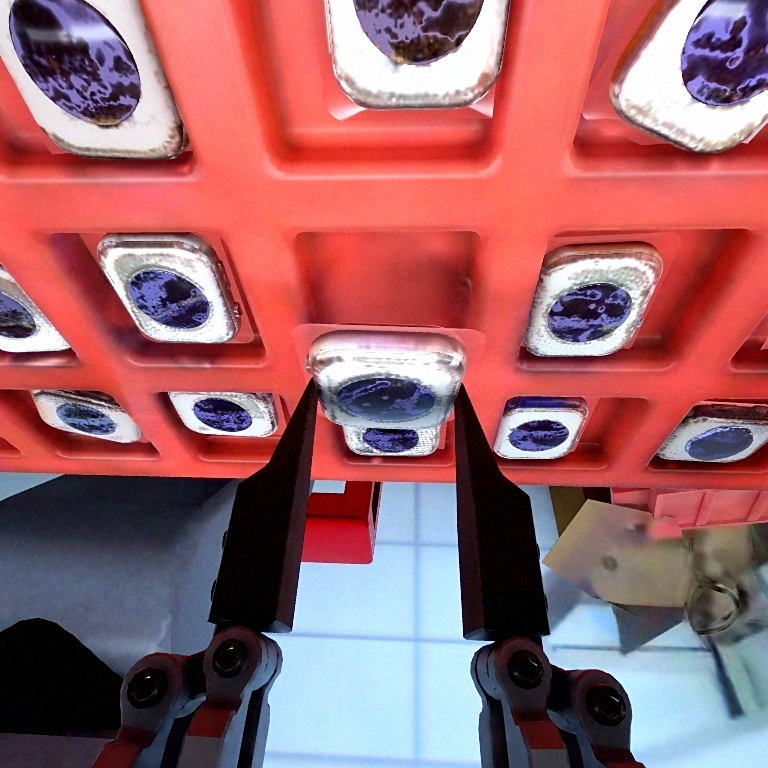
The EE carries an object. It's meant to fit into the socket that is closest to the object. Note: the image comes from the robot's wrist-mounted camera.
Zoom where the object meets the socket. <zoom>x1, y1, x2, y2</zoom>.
<zoom>210, 190, 580, 560</zoom>
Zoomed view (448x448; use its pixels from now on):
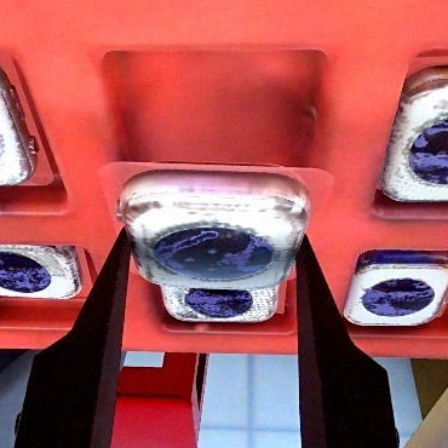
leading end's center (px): (215, 216)
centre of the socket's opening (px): (216, 144)
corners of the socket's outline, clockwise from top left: (87, 50), (340, 45), (314, 215), (128, 214)
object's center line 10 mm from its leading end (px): (213, 255)
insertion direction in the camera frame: [0.04, -0.78, 0.63]
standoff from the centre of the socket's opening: 31 mm
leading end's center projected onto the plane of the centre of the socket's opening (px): (219, 127)
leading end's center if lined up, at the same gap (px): (211, 232)
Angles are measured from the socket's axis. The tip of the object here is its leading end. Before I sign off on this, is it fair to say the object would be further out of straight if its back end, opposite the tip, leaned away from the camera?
Yes
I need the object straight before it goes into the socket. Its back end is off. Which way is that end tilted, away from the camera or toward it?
Away from the camera.
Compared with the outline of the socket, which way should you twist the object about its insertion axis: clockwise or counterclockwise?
Twist it counterclockwise.
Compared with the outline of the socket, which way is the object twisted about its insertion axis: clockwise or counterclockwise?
It's twisted clockwise.
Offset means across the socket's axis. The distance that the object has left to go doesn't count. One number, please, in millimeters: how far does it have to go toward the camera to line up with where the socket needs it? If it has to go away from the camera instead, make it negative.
-6 mm
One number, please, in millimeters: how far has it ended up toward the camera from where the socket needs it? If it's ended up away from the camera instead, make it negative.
+6 mm
